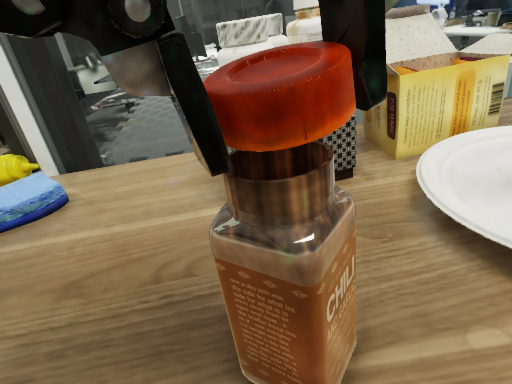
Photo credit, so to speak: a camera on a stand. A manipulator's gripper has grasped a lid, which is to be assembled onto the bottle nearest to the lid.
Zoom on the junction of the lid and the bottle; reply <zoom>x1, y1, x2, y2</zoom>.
<zoom>160, 20, 390, 250</zoom>
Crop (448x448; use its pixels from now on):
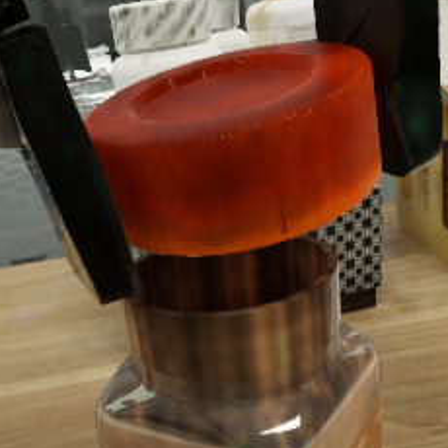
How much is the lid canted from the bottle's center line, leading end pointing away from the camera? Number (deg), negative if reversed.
7
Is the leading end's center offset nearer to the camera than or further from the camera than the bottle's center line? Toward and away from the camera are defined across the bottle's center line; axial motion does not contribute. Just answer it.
Further
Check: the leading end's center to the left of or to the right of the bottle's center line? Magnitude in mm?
3.9 mm right
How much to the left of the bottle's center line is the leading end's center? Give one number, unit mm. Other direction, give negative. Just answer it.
-3.9
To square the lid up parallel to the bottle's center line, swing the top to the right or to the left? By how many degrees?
5° right
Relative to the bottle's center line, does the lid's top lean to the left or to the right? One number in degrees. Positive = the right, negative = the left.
-5
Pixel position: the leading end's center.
x=240, y=186
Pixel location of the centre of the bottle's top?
x=225, y=266
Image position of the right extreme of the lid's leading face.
x=378, y=156
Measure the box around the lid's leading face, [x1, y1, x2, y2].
[110, 132, 381, 257]
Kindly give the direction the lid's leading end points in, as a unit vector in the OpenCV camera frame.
[0.23, 0.79, 0.56]
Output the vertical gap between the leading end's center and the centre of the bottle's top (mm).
12.6
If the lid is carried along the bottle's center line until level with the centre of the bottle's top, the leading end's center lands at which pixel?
x=247, y=258
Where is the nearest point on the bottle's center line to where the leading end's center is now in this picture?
x=216, y=193
